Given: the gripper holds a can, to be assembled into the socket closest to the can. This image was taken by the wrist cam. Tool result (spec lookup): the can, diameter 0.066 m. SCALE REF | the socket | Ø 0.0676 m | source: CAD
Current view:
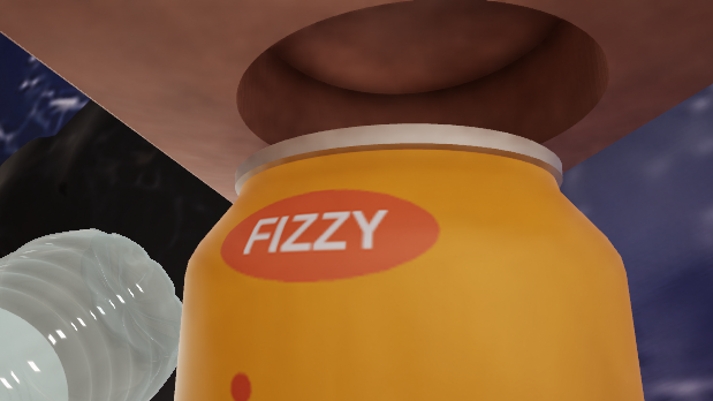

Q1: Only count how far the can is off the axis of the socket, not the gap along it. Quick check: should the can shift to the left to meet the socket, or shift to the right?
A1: It should shift to the right.
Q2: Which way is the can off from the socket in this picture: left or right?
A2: left
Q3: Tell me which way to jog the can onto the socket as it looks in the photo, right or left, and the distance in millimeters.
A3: Right, 3.9 millimeters
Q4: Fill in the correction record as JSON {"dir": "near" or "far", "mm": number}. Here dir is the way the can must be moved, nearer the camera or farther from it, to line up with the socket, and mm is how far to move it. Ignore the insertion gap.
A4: {"dir": "far", "mm": 6.0}
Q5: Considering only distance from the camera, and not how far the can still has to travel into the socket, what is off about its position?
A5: It is too close to the camera
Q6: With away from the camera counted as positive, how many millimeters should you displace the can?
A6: 6.0 mm
